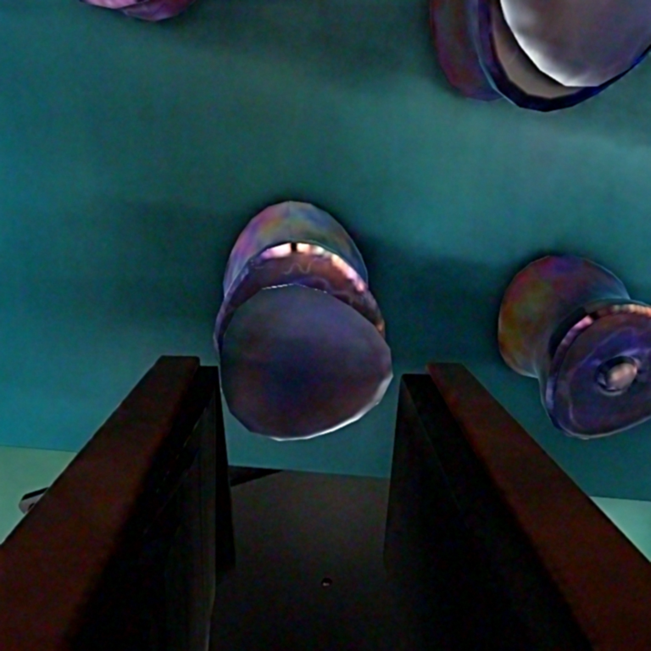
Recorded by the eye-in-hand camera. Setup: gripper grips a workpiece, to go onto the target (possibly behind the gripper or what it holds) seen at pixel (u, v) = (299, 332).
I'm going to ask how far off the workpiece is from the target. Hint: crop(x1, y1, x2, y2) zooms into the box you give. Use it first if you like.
crop(140, 150, 440, 450)
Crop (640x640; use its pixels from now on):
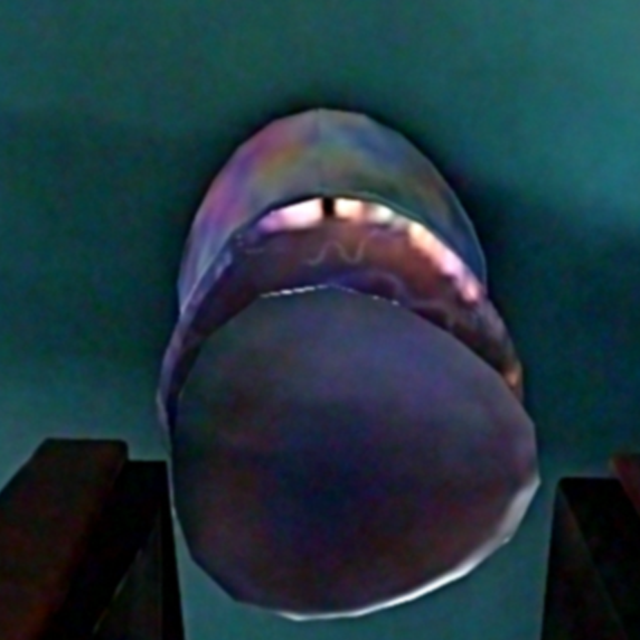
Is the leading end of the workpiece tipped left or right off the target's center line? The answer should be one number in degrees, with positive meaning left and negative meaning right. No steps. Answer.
-1
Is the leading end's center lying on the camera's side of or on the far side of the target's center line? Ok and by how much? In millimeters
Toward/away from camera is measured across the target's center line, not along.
0.7 mm to the camera's side
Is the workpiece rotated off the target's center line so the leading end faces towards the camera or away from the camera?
away
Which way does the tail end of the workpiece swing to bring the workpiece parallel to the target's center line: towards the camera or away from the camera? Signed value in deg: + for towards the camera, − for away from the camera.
-3
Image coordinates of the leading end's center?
(346, 457)
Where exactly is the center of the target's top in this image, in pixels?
(340, 389)
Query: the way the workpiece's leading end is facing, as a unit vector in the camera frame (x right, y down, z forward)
[-0.05, -0.40, 0.91]
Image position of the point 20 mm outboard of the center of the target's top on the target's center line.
(354, 587)
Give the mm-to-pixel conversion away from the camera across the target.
14.2
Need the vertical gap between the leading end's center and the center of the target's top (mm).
9.3
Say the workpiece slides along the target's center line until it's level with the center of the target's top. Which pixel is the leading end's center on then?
(340, 379)
